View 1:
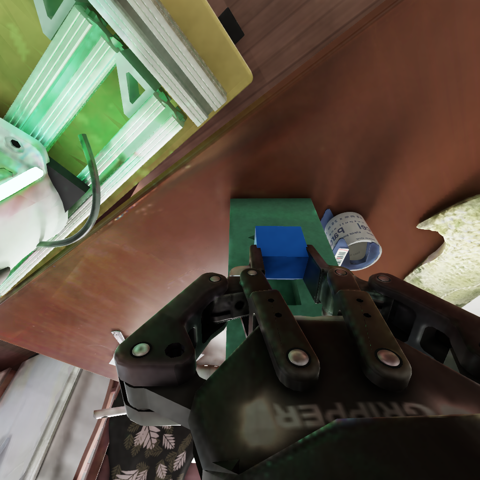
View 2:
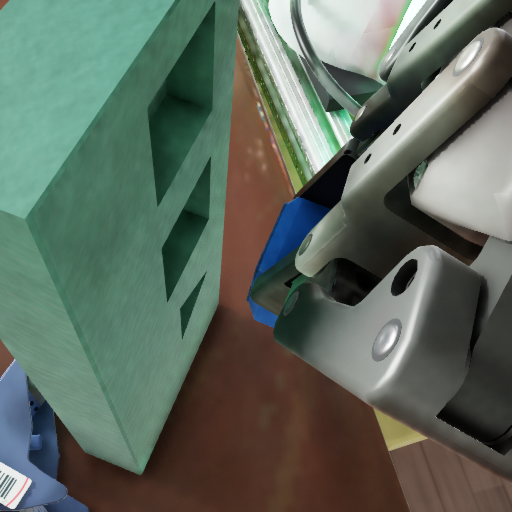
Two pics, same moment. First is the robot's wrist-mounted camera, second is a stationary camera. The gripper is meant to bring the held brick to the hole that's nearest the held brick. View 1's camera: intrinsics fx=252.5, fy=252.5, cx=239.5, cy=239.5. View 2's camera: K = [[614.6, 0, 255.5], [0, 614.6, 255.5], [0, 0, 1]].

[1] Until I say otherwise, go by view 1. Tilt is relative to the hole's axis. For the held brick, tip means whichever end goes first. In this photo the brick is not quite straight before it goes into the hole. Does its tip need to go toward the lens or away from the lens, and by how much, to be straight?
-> Away from the lens, 3°

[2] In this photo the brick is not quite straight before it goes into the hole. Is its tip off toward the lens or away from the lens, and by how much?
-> Toward the lens, 3°

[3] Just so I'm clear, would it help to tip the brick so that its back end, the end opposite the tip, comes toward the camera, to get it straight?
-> Yes

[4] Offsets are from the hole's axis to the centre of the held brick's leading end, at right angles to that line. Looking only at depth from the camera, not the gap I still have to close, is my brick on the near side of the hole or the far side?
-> It's on the near side.

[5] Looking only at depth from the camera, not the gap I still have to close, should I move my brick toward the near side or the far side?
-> Toward the far side.
